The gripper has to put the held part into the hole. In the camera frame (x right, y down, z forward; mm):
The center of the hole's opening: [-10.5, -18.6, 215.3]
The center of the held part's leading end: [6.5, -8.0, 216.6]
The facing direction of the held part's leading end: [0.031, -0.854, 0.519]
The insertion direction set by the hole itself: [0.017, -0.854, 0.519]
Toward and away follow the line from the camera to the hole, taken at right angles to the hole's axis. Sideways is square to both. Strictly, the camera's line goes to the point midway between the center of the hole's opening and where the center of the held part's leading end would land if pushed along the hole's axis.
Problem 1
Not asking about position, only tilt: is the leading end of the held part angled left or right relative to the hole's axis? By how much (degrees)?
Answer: 1° right

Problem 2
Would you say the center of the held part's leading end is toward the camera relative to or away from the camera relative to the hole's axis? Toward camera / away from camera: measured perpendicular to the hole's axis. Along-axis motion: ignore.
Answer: Away

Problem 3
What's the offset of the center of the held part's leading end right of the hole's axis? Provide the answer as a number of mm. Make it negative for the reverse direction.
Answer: 17
